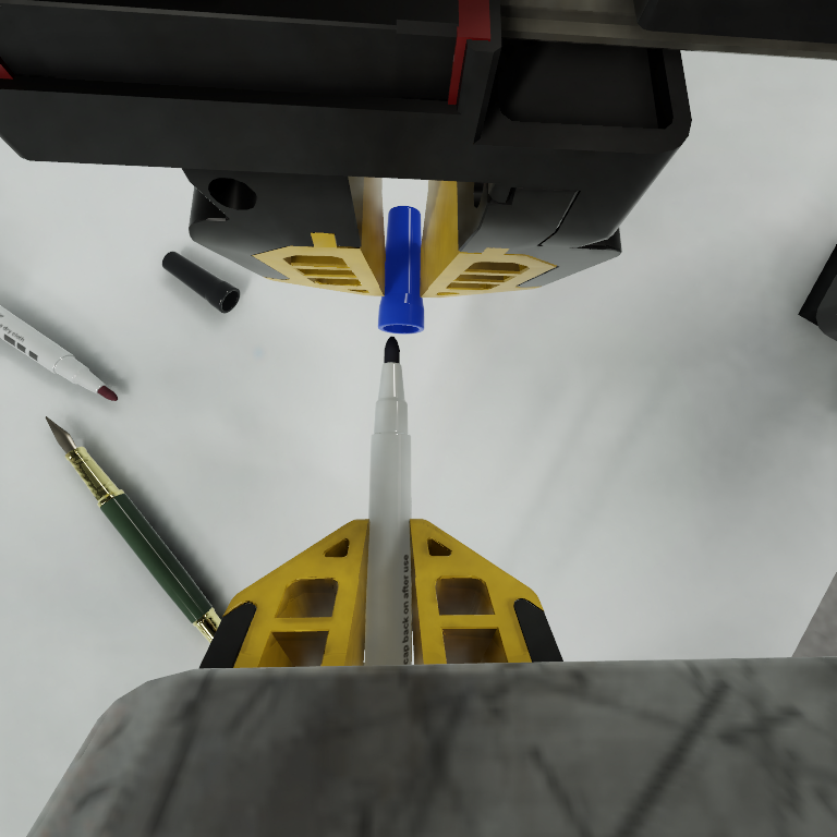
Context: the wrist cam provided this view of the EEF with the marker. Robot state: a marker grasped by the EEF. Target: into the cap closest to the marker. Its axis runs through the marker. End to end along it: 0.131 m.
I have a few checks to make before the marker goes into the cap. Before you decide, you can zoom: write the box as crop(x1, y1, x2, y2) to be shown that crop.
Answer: crop(330, 290, 480, 440)
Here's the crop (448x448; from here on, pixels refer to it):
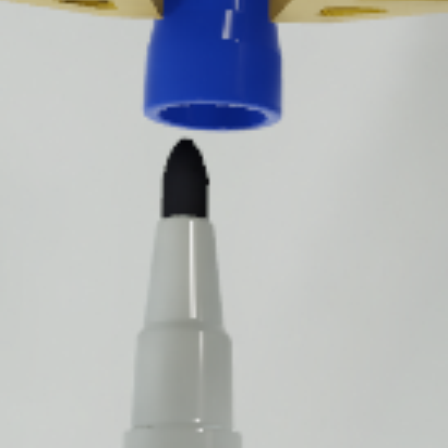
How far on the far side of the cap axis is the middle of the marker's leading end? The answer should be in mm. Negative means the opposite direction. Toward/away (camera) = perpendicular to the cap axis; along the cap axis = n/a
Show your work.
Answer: Leading end at [185, 139], cap at [212, 117]
Gap along the axis ≈ 2.8 mm
Pushed straight in, it lands at [186, 111]
Its miss has a component of 5.3 px toward the camera
Scale that way ≈ 2.29 px/mm
Offset = 5.3 / 2.29 = 2.3 mm
Final answer: -2.3
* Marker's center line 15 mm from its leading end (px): [184, 288]
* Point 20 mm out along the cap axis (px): [206, 317]
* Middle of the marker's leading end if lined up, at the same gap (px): [211, 145]
